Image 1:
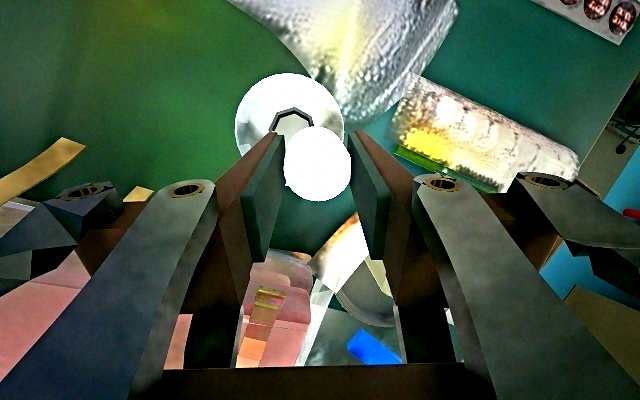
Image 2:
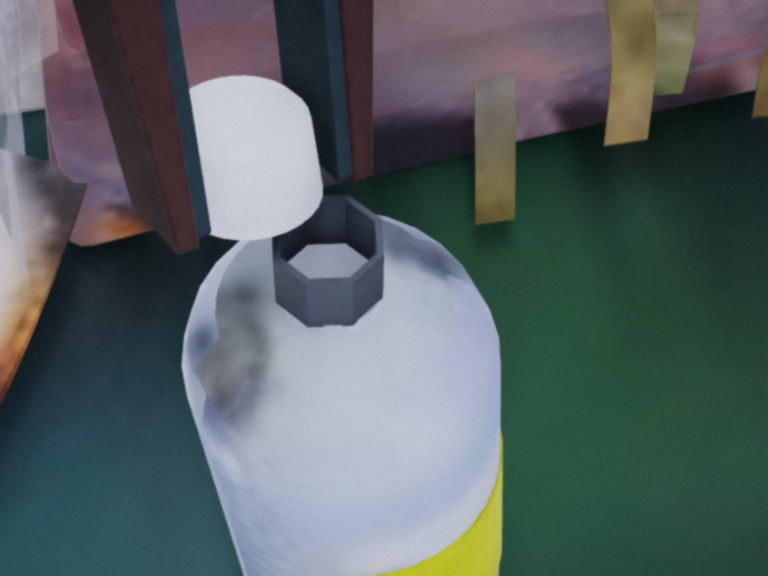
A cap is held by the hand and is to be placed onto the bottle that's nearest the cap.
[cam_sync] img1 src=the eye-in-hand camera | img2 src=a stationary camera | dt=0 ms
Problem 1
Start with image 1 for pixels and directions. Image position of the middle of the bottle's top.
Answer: (292, 132)

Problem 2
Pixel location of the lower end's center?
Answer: (315, 157)

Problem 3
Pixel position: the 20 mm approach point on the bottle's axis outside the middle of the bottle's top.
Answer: (291, 130)

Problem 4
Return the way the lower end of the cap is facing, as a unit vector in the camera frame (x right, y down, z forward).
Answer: [-0.02, -0.41, 0.91]

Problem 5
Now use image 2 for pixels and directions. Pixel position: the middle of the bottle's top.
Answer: (327, 238)

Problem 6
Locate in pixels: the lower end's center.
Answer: (251, 193)

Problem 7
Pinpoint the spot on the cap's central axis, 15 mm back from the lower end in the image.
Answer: (244, 131)

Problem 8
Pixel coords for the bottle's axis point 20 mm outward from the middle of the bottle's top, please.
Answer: (326, 173)

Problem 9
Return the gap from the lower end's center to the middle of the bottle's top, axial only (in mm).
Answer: 8.3 mm

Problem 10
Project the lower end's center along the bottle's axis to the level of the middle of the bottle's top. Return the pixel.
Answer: (253, 219)

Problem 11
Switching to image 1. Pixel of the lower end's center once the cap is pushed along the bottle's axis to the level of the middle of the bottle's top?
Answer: (314, 156)

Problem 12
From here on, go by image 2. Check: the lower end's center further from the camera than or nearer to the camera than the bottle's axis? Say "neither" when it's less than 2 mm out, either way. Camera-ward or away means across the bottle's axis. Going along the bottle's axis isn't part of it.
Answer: Further

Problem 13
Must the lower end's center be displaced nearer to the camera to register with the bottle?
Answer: Yes

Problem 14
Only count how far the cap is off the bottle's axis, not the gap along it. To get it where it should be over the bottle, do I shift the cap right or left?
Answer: right

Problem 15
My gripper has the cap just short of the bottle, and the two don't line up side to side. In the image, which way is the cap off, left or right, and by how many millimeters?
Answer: Left, 14.6 mm

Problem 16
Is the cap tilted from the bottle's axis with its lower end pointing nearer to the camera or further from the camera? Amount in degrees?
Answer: Nearer, 12.1 degrees

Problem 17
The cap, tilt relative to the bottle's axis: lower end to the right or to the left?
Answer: Right

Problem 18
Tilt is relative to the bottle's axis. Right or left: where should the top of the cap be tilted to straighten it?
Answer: right

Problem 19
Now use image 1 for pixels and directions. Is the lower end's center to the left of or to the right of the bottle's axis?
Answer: Right

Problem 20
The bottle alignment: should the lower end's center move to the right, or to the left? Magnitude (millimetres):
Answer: Left, 10.5 mm
